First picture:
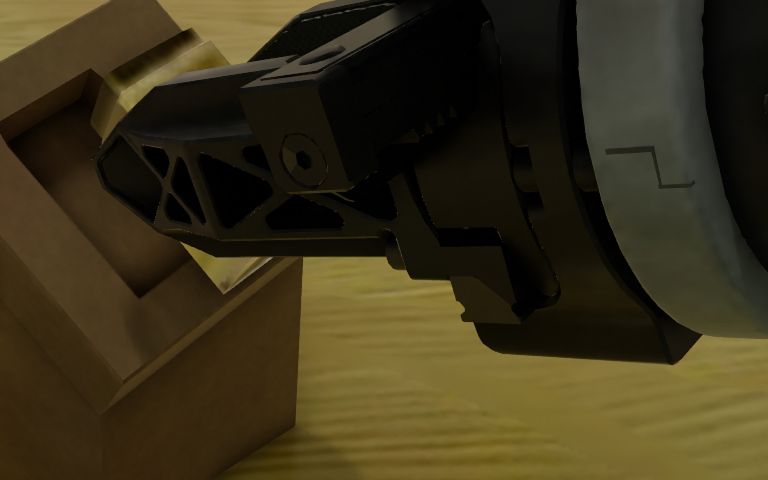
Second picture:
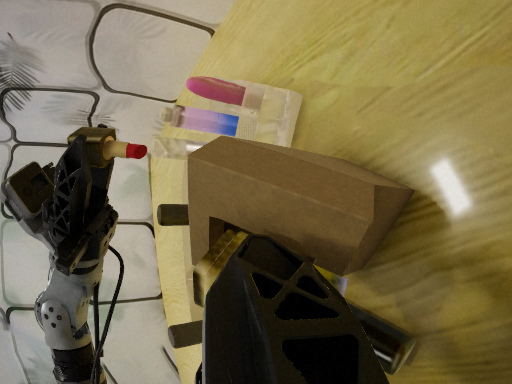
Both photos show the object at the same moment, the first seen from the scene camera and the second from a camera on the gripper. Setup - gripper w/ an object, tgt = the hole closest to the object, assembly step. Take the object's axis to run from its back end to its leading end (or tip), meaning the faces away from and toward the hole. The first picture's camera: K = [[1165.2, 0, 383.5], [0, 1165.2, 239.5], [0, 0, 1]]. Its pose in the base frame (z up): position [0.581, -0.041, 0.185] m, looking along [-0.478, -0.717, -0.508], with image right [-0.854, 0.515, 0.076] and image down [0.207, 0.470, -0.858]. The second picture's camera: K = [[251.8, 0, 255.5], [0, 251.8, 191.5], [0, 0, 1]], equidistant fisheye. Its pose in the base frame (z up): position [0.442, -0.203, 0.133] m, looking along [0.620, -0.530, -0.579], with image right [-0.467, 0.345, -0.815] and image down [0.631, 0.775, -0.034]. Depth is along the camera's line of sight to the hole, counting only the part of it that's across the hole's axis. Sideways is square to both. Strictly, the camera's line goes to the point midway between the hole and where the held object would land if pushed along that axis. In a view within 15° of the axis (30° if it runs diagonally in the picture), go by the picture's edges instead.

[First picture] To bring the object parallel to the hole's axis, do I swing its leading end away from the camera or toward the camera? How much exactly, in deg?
0.9° away

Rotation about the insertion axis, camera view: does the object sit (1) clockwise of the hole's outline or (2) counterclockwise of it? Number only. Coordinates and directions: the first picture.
1

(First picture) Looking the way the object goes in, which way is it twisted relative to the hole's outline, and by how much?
Clockwise, 1.6°

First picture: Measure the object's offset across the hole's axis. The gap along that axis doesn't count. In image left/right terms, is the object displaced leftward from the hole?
No

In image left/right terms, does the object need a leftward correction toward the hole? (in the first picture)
Yes
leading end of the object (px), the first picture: (197, 183)
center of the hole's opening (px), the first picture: (115, 179)
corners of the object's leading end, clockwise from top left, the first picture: (85, 129), (173, 78), (304, 235), (222, 295)
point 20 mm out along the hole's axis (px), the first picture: (137, 133)
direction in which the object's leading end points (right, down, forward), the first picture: [-0.38, 0.38, 0.84]
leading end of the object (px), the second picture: (280, 273)
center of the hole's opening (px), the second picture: (256, 258)
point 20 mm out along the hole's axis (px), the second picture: (231, 297)
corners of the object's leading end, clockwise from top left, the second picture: (230, 225), (349, 277), (324, 312), (225, 266)
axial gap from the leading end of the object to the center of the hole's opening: 8.8 mm
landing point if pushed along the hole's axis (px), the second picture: (289, 255)
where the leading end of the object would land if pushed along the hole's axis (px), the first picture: (186, 201)

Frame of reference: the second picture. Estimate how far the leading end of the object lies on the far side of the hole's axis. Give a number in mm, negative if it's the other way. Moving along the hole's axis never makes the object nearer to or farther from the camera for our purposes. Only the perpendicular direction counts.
-10.0

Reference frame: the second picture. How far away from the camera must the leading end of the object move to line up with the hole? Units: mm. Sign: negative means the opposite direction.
+10.0
